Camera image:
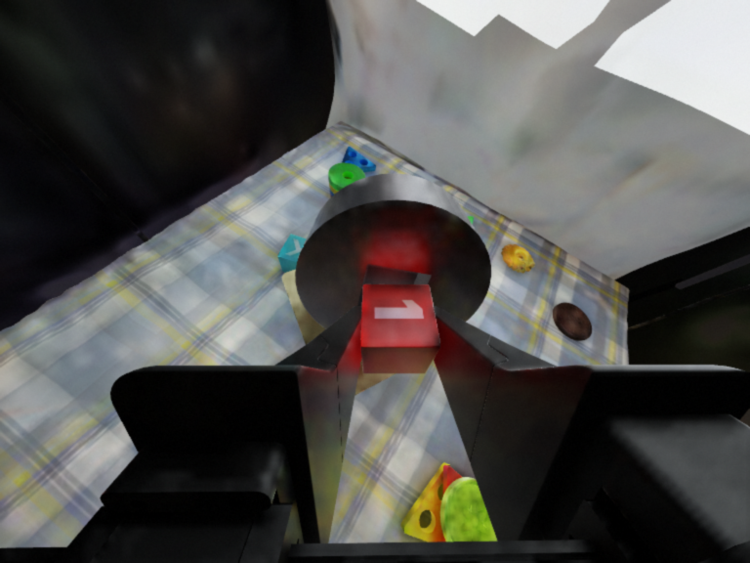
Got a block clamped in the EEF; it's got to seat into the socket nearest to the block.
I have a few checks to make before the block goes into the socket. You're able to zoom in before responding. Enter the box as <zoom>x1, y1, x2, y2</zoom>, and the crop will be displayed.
<zoom>350, 250, 500, 400</zoom>
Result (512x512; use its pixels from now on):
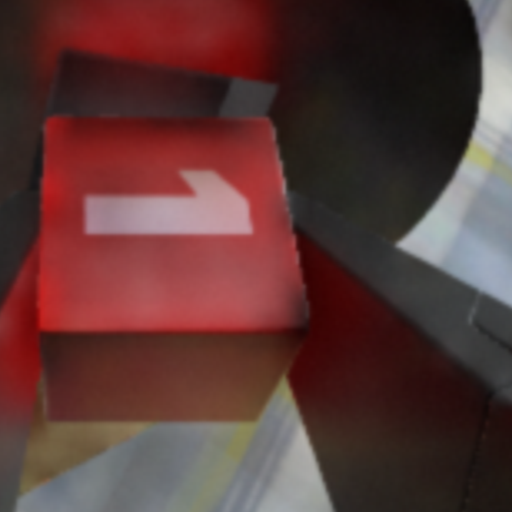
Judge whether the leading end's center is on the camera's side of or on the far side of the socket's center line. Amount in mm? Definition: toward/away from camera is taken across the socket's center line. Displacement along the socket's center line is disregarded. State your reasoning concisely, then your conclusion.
Leading end at [150, 180], socket at [143, 149]
Gap along the axis ≈ 3.5 mm
Pushed straight in, it lands at [149, 162]
Its miss has a component of 13.3 px away from the camera
Scale that way ≈ 4.97 px/mm
Offset = 13.3 / 4.97 = 2.7 mm
=> Far side, 2.7 mm
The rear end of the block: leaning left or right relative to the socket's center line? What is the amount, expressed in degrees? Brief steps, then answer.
Leading end at [150, 180]
20 mm back along its center line: [158, 311]
If it were straight, that would be at [156, 295]
The difference has a component of 1.0 px right
At about 7.94 px/mm, that's 1.0 / 7.94 = 0.1 mm
Its rear end leans asin(0.1 / 20) = 0° that way
=> 0°
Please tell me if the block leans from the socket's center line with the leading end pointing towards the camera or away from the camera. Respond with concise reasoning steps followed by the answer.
If it were straight, the block would be seen about 46° from end-on
It's seen about 56° from end-on
Its rear end leans 56 - 46 = 10° away from the camera, so its leading end points towards the camera
=> Towards
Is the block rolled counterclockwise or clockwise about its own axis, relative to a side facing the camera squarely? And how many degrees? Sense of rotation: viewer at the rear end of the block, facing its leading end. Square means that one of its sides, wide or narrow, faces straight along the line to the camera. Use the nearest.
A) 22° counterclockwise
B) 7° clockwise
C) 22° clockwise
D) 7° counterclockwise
B
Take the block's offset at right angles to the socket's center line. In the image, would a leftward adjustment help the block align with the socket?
Yes
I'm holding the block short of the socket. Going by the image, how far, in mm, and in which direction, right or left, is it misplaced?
0.8 mm, right
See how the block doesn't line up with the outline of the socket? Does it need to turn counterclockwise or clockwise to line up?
clockwise
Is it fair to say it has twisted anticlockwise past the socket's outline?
Yes
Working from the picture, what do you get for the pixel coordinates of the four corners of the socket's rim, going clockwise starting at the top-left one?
[59, 46], [280, 85], [211, 234], [23, 205]
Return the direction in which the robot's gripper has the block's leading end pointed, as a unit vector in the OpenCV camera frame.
[-0.01, -0.78, 0.63]
